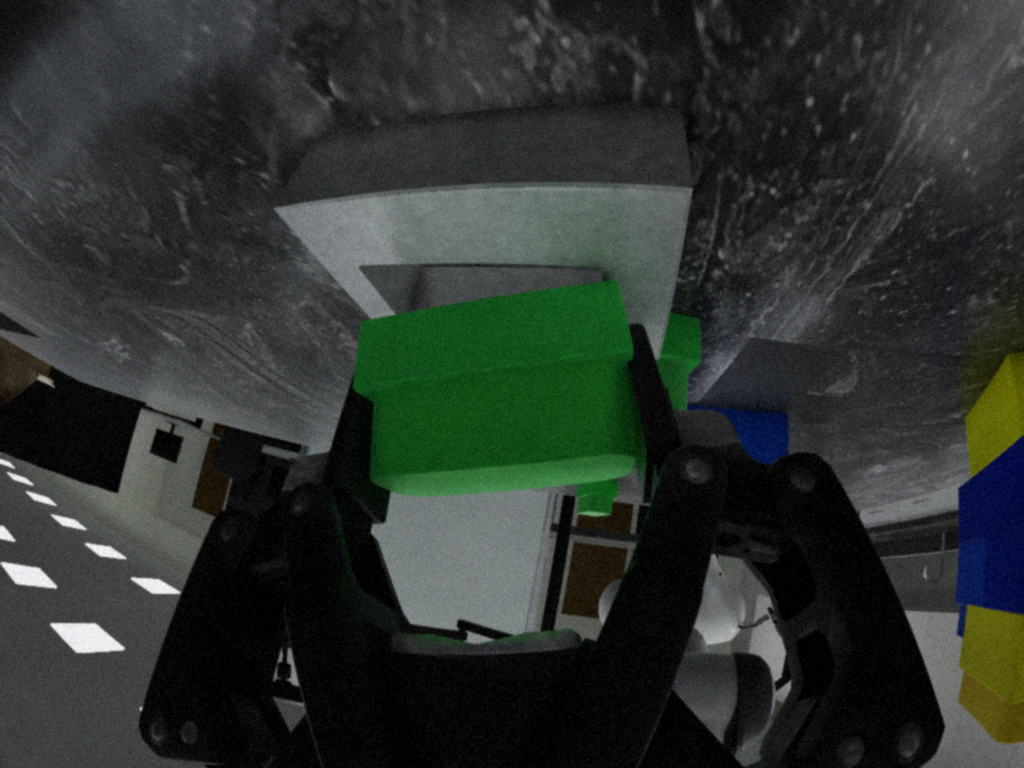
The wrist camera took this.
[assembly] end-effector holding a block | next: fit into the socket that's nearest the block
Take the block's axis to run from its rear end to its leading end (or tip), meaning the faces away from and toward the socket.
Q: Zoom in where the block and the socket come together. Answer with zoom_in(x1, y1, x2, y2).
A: zoom_in(140, 0, 740, 600)
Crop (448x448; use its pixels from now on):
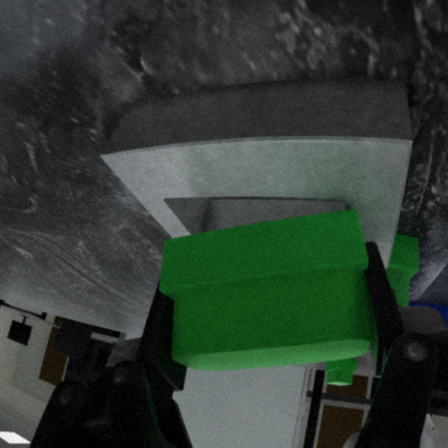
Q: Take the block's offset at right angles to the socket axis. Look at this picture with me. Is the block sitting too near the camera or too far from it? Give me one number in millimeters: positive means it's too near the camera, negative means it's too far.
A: +2.5 mm
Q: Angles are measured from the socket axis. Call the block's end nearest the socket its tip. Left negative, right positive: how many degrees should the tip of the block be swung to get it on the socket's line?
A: 12°
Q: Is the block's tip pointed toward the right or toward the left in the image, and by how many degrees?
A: Toward the left, 12°
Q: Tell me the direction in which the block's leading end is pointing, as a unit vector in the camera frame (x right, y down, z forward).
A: [-0.06, -0.91, 0.41]
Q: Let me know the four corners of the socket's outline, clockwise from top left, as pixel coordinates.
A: [161, 198], [344, 199], [346, 250], [196, 241]
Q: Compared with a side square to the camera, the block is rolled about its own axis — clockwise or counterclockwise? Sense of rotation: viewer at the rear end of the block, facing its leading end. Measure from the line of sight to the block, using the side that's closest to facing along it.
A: Counterclockwise
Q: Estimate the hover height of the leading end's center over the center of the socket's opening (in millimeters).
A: 10.2 mm
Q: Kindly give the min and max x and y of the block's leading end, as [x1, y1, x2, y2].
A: [163, 208, 357, 278]
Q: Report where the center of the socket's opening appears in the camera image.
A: [256, 223]
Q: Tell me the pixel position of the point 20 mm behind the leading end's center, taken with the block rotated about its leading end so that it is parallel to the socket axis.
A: [254, 302]
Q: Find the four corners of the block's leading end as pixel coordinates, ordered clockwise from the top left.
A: [163, 239], [357, 208], [355, 257], [199, 278]
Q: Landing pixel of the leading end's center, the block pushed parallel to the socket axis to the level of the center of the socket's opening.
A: [271, 223]
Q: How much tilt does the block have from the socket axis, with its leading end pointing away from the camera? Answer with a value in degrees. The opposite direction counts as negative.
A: 6
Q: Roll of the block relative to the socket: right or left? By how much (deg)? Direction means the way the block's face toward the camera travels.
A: Right, 1 degree
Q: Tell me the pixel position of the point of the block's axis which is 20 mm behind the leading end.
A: [268, 301]
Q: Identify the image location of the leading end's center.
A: [265, 247]
